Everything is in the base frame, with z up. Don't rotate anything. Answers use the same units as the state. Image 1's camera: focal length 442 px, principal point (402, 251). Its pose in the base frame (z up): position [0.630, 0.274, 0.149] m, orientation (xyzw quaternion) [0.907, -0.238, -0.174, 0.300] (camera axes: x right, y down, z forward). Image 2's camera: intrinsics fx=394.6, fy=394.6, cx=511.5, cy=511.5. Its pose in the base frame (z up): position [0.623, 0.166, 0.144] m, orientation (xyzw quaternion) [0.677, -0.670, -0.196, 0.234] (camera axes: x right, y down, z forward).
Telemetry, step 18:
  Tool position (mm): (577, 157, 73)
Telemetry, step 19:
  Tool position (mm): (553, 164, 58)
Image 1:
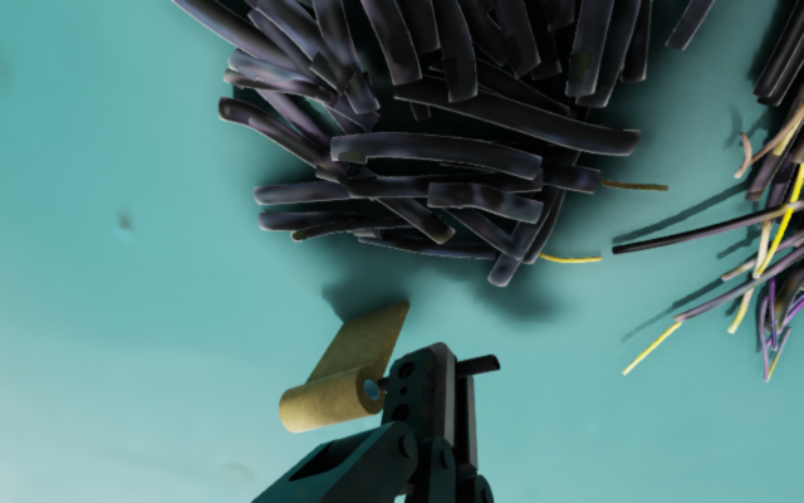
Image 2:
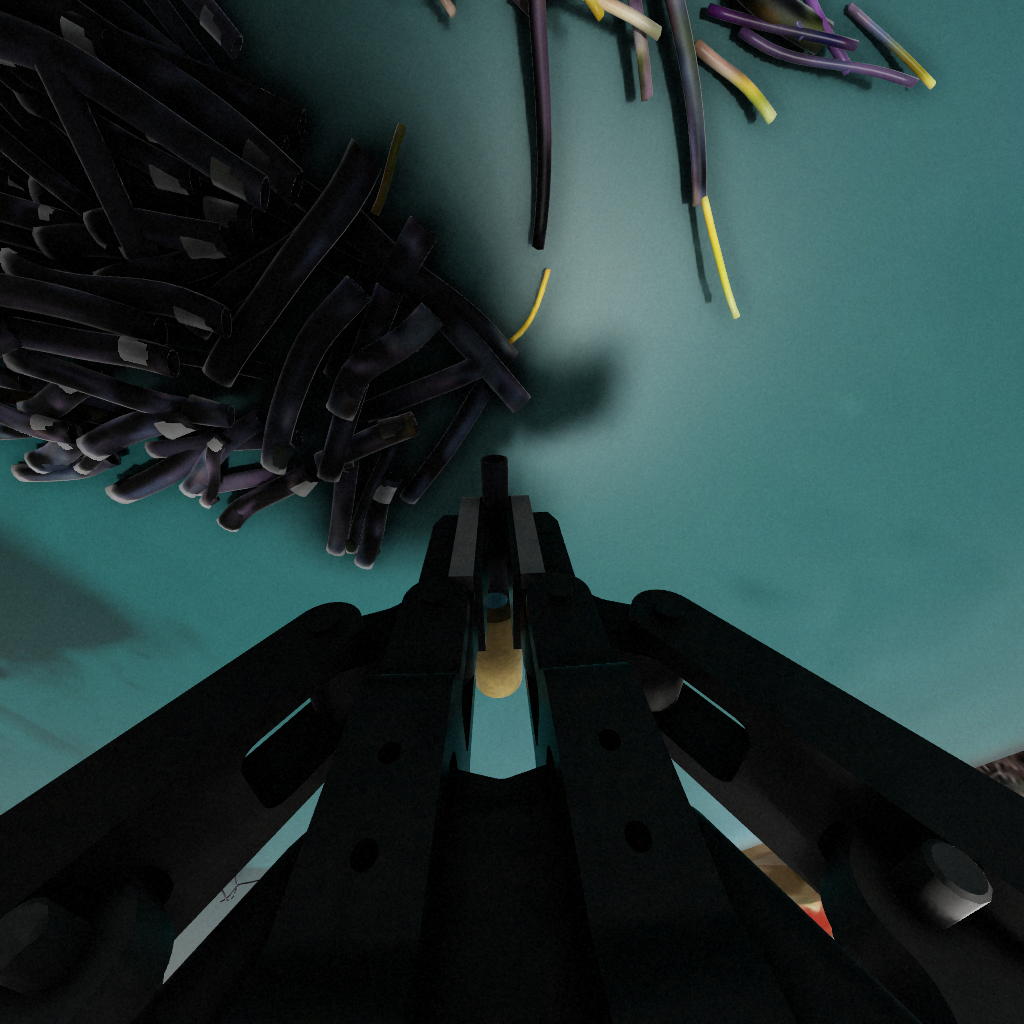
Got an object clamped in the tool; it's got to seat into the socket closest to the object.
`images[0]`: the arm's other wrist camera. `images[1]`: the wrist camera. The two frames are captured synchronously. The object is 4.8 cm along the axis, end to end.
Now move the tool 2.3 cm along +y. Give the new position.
(553, 187, 58)

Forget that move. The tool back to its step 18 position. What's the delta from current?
(24, -7, 15)

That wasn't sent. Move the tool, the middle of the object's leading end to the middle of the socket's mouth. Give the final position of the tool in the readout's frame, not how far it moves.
(549, 165, 60)
